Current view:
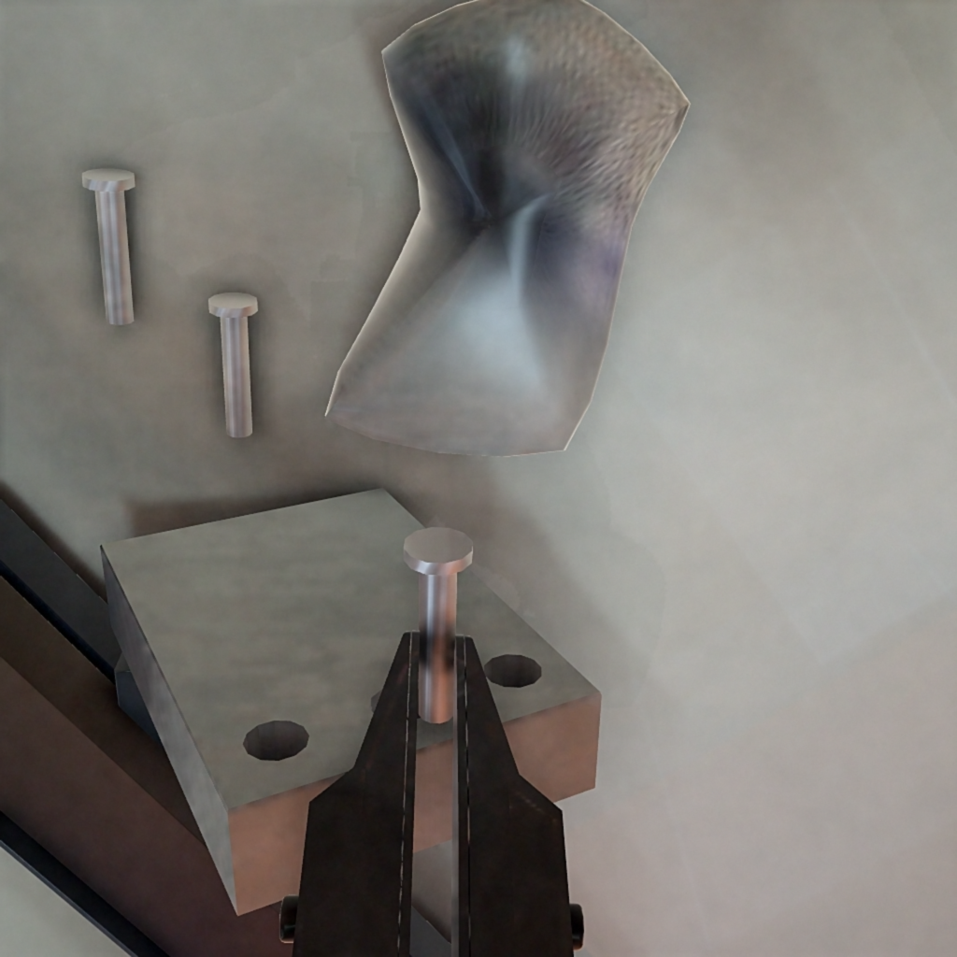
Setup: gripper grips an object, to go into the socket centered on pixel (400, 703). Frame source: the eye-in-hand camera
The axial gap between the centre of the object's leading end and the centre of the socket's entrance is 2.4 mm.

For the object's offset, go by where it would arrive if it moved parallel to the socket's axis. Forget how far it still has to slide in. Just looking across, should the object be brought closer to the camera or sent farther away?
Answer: farther away

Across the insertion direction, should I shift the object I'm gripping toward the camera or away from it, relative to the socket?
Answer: I should shift it away from the camera.

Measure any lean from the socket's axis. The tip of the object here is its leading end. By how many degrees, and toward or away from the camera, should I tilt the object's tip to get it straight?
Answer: 3.6 degrees, toward the camera.

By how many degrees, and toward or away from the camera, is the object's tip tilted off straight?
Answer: 3.6 degrees, away from the camera.

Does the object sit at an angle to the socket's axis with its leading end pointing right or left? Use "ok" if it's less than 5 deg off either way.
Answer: ok

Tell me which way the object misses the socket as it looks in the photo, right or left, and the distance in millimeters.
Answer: Right, 5.6 millimeters

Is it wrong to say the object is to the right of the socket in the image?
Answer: No
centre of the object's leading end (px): (436, 711)
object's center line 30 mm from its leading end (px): (438, 544)
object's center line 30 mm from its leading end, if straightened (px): (436, 538)
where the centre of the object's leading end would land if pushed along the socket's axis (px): (436, 724)
